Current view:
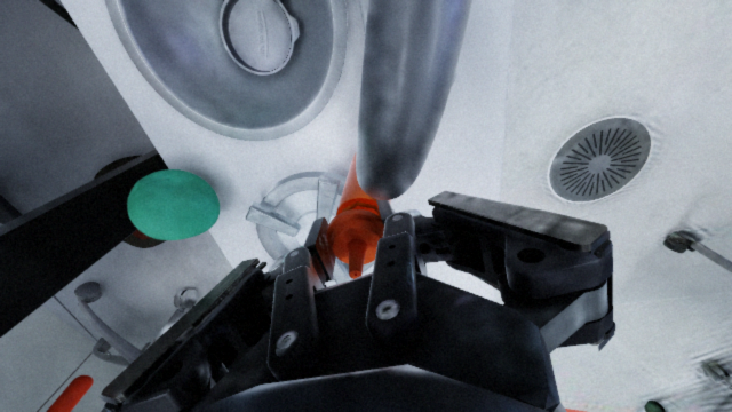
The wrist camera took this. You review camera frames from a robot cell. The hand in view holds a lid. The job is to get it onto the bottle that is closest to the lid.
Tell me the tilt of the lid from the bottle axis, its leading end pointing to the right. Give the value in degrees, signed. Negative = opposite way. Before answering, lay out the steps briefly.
Leading end at (357, 233)
30 mm back along its center line: (358, 272)
If it were straight, that would be at (352, 272)
The difference has a component of 5.6 px to the right
At about 2.07 px/mm, that's 5.6 / 2.07 = 2.7 mm
Its back end leans asin(2.7 / 30) = 5° that way, so its leading end points to the left
Answer: -5
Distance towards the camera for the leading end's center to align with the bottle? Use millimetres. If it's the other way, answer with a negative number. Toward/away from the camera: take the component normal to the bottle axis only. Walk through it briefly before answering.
Leading end at (357, 233), bottle at (362, 224)
Gap along the axis ≈ 13.7 mm
Pushed straight on, it lands at (359, 220)
Its miss has a component of 3.6 px nearer to the camera
Scale that way ≈ 1.3 px/mm
Offset = 3.6 / 1.3 = 2.8 mm
Answer: -2.8
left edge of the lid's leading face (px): (326, 232)
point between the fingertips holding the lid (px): (354, 221)
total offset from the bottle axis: 3.5 mm
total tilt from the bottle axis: 5 deg
